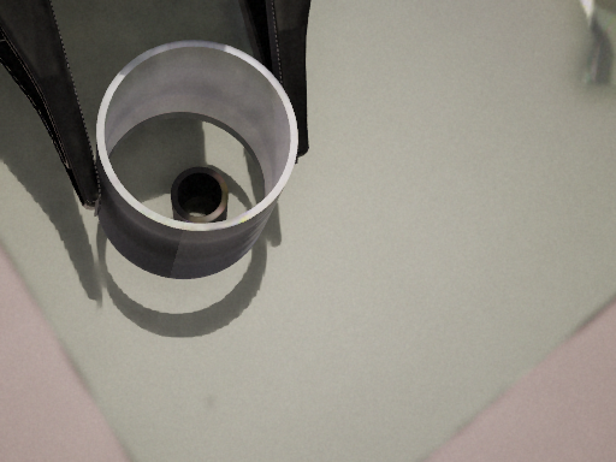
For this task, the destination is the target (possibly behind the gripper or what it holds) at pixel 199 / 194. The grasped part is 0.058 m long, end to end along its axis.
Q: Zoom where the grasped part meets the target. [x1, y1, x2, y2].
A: [70, 70, 320, 320]
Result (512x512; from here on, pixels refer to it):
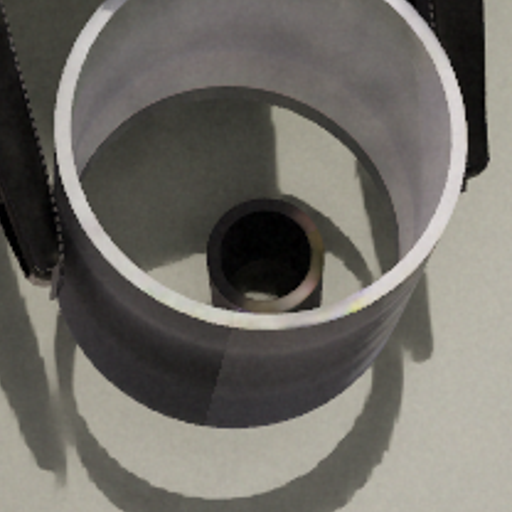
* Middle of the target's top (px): (265, 255)
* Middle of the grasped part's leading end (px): (231, 255)
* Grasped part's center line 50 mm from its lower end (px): (258, 149)
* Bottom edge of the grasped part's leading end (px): (228, 429)
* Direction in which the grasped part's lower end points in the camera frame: [-0.16, 0.26, 0.95]
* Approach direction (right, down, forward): [-0.07, 0.19, 0.98]
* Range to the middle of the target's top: 41.6 cm
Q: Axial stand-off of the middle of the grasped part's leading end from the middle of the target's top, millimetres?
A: Hard to tell when looking along the axis: probably 0 to 16 mm. A look from the side would help.
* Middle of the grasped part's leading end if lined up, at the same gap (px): (265, 250)
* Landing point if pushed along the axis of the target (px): (231, 259)
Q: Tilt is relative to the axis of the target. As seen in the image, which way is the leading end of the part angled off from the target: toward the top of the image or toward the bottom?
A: bottom
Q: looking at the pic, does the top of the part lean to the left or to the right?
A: right
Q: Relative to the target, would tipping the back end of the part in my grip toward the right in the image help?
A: No
